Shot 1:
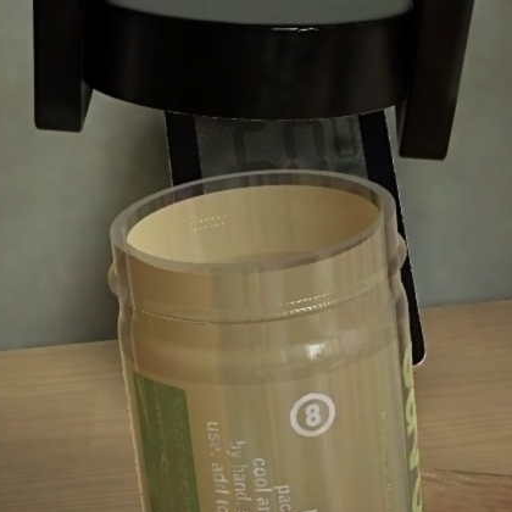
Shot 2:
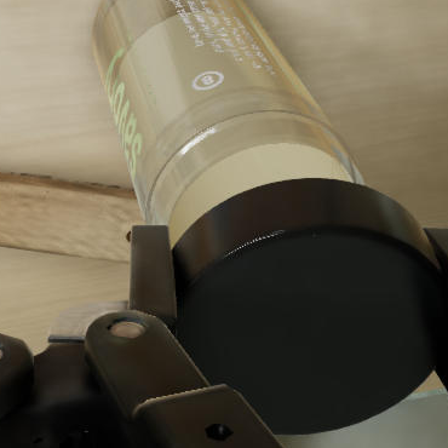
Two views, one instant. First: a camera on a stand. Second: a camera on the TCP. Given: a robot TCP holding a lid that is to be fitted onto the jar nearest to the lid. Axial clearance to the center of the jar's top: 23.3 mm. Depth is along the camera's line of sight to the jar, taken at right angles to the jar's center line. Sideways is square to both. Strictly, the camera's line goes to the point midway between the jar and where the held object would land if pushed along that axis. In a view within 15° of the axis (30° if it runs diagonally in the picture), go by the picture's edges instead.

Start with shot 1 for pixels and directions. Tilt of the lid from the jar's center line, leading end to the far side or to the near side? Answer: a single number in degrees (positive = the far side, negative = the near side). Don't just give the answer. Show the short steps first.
If it were straight, the lid would be seen about 76° from end-on
It's seen about 77° from end-on
Its back end leans 77 - 76 = 1° to the far side, so its leading end points to the near side
So: -1
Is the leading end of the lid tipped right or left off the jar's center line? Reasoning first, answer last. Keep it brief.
Leading end at (245, 77)
10 mm back along its center line: (249, 11)
If it were straight, that would be at (239, 11)
The difference has a component of 10.3 px right
At about 6.74 px/mm, that's 10.3 / 6.74 = 1.5 mm
Its back end leans asin(1.5 / 10) = 9° that way, so its leading end points left
So: Left
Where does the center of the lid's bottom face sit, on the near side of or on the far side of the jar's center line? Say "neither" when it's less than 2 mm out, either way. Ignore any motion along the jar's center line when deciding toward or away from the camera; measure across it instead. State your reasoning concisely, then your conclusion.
Shot 1: leading end at (245, 77), jar at (251, 214)
Shot 2: leading end at (295, 289), jar at (264, 228)
Let g be the gap along the axis, d the offset away from shot 1's camera, and s the offset to the right in shot 1
s ≈ 1.3 mm
In shot 1 it looks 20.8 mm out along the axis: 0.94 g + 0.33 d = 20.8
In shot 2 it looks 12.5 mm out along the axis: 0.66 g + 0.69 d - 0.29 s = 12.5
Solving: g = 23.5 mm, d = -3.8 mm
So: Near side
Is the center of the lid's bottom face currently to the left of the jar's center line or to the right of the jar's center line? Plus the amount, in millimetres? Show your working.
Leading end at (245, 77), jar at (251, 214)
Gap along the axis ≈ 23.3 mm
Pushed straight on, it lands at (260, 221)
Its miss has a component of 8.2 px right
Scale that way ≈ 6.37 px/mm
Offset = 8.2 / 6.37 = 1.3 mm
So: Right, 1.3 mm
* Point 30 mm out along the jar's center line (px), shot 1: (232, 29)
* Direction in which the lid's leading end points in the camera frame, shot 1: [-0.04, 0.94, 0.35]
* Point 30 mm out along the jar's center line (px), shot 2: (313, 328)
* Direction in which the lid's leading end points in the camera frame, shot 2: [-0.05, -0.54, 0.84]
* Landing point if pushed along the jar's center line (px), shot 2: (259, 214)
